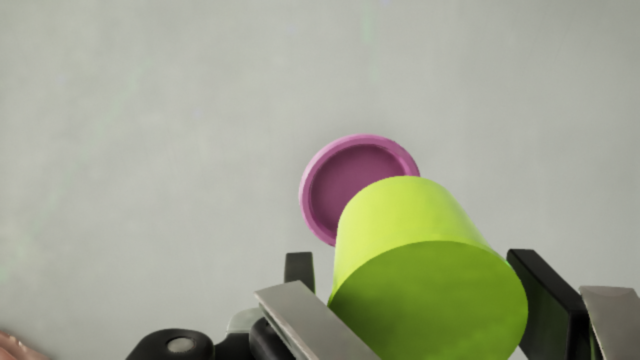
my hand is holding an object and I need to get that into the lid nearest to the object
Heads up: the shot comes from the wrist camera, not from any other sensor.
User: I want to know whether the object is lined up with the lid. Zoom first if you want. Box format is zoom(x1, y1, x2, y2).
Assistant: zoom(180, 10, 530, 360)
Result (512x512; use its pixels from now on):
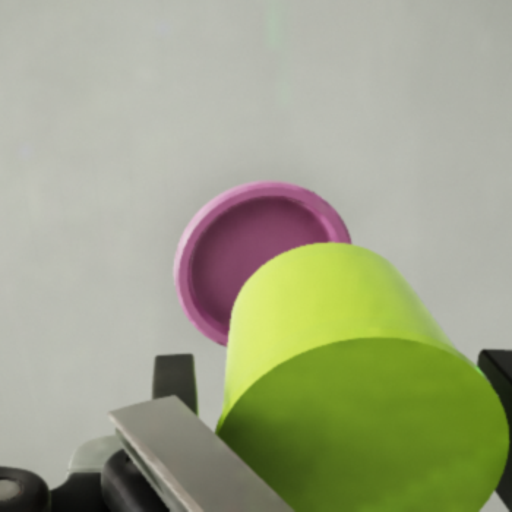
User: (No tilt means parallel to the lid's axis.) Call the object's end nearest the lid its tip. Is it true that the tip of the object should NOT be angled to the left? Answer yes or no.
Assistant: no
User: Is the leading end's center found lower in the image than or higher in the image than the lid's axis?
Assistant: Higher
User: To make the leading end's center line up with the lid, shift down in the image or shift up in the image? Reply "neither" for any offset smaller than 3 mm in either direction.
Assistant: Down
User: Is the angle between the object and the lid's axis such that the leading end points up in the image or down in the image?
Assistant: Up
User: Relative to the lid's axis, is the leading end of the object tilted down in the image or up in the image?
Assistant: Up
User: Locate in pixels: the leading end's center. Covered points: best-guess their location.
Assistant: [321, 318]
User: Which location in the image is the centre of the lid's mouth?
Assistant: [265, 269]
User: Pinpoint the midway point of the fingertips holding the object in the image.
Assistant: [328, 394]
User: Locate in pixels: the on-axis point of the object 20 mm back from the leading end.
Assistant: [340, 370]
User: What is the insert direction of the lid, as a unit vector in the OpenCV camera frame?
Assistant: [-0.13, -0.23, 0.96]
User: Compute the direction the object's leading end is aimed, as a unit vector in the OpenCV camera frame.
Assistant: [-0.06, -0.40, 0.91]
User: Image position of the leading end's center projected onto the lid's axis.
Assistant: [327, 350]
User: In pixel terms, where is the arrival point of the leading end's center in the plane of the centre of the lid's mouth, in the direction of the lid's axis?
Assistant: [260, 245]
